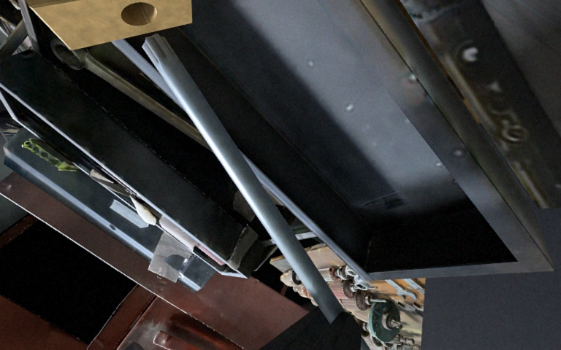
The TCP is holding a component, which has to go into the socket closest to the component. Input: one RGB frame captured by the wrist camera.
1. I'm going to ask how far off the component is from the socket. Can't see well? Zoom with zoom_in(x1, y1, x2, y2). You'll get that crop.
zoom_in(80, 0, 230, 150)
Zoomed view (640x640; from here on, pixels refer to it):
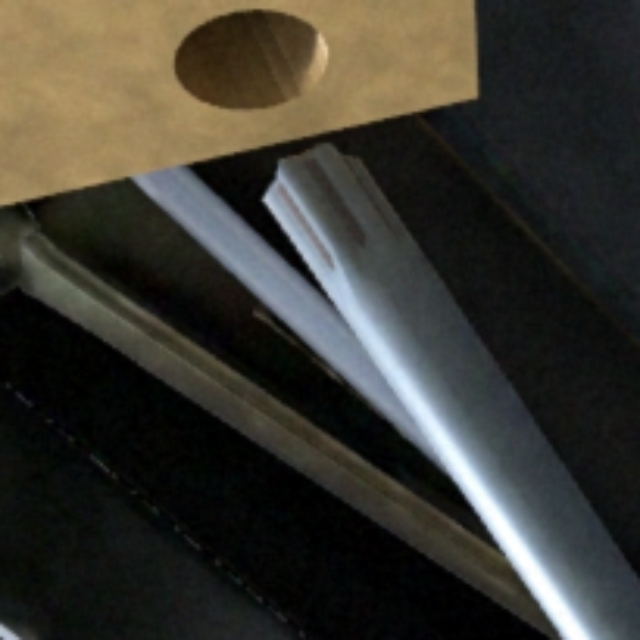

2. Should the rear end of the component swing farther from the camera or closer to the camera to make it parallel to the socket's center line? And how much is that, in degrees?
closer, 1°

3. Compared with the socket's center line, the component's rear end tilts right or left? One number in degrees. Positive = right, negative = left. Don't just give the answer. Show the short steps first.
Leading end at (307,172)
30 mm back along its center line: (516,483)
If it were straight, that would be at (466,505)
The difference has a component of 54.9 px right
At about 11.73 px/mm, that's 54.9 / 11.73 = 4.7 mm
Its rear end leans asin(4.7 / 30) = 9° that way, so its leading end points left
Answer: 9

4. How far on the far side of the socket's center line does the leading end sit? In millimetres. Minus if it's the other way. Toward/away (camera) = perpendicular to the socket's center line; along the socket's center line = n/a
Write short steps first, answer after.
Leading end at (307,172), socket at (253,62)
Gap along the axis ≈ 8.2 mm
Pushed straight in, it lands at (262,77)
Its miss has a component of 16.3 px farther from the camera
Scale that way ≈ 8.57 px/mm
Offset = 16.3 / 8.57 = 1.9 mm
Answer: 1.9

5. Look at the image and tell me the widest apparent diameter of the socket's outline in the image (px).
155 px

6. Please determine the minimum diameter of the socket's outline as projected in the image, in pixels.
100 px

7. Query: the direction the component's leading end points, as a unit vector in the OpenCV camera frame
[-0.53, -0.83, -0.16]

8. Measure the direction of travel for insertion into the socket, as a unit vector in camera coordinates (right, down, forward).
[-0.40, -0.91, -0.11]

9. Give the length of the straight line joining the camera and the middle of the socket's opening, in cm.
11.2 cm
